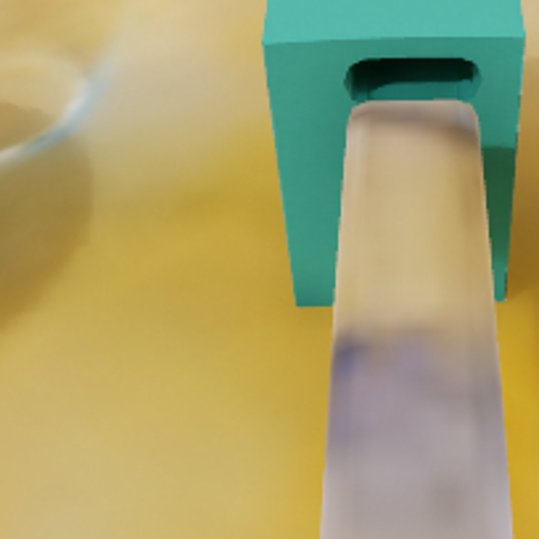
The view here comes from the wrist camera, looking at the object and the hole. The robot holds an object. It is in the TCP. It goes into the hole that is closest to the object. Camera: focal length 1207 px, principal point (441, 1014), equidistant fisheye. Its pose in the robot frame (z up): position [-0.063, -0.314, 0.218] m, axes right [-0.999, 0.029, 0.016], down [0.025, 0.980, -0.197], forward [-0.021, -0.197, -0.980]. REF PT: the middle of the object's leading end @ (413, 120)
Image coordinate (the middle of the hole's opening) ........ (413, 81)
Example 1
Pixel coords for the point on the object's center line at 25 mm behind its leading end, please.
(413, 207)

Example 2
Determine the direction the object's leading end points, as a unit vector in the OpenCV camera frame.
[-0.02, -0.94, 0.34]

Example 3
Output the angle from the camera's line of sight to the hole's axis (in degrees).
34.3

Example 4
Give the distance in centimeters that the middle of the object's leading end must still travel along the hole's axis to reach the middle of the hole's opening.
1.5 cm

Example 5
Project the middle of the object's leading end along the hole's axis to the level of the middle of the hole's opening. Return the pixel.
(411, 66)

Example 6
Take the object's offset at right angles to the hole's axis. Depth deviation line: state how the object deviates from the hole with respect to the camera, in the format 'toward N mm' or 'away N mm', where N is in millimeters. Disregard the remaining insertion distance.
toward 3 mm

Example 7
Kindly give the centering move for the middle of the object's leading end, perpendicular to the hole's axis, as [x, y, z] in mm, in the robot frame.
[-0.2, 0.0, -2.8]

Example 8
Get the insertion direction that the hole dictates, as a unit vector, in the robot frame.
[0.00, -1.00, 0.00]

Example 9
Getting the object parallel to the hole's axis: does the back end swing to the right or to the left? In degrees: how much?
0.5° right

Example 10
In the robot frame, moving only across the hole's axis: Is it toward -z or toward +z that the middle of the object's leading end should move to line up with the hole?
-z

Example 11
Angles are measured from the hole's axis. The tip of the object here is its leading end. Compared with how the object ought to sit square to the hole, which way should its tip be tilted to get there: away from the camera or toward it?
Toward it
